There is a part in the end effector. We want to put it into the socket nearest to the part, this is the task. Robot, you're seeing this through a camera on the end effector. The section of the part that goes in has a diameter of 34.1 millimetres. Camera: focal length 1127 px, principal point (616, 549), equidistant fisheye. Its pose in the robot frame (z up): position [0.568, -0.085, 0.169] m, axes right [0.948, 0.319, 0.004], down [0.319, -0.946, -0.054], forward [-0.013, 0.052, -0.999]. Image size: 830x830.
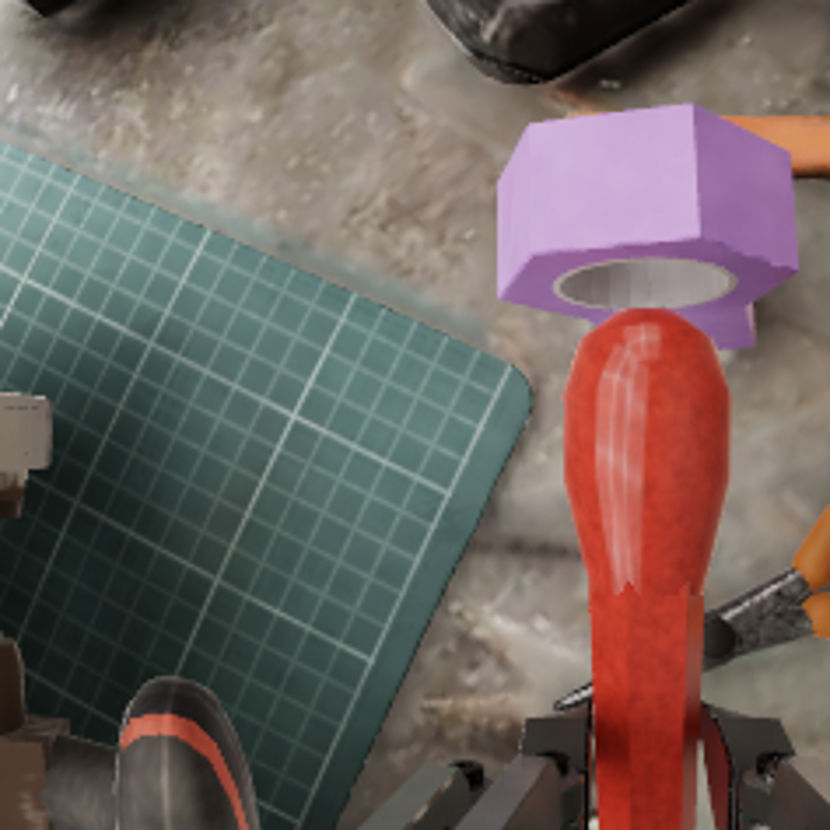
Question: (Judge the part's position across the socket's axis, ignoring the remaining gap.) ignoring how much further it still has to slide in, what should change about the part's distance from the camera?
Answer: make it farther
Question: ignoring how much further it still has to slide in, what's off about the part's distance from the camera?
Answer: it's too close
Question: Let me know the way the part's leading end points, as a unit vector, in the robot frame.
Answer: [-0.32, 0.95, 0.01]
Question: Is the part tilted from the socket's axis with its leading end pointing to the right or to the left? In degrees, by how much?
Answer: 2 degrees right
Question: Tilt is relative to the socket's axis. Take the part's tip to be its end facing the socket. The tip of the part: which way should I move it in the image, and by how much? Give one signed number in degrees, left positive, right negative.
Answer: 2°
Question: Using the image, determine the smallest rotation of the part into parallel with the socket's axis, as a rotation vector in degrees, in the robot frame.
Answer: [-1, 0, 2]
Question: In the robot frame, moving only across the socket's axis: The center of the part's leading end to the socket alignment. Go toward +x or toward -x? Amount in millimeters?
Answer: 0.8 mm +x
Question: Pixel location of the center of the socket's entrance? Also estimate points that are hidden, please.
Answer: (644, 286)
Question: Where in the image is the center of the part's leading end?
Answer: (646, 316)
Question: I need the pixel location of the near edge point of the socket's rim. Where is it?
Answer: (643, 260)
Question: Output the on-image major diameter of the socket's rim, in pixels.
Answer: 170
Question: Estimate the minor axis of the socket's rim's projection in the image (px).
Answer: 48
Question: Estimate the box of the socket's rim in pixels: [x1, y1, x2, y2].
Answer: [559, 260, 729, 308]
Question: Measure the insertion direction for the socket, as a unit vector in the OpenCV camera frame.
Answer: [-0.03, -1.00, 0.05]
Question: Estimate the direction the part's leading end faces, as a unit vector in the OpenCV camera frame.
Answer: [0.00, -1.00, 0.04]
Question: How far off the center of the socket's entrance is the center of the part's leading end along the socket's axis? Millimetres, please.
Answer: 13.6 mm
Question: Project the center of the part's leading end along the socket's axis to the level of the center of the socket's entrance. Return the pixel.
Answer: (643, 254)
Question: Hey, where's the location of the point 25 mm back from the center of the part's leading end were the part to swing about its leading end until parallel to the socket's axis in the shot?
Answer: (650, 434)
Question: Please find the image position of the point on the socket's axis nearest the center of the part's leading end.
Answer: (646, 342)
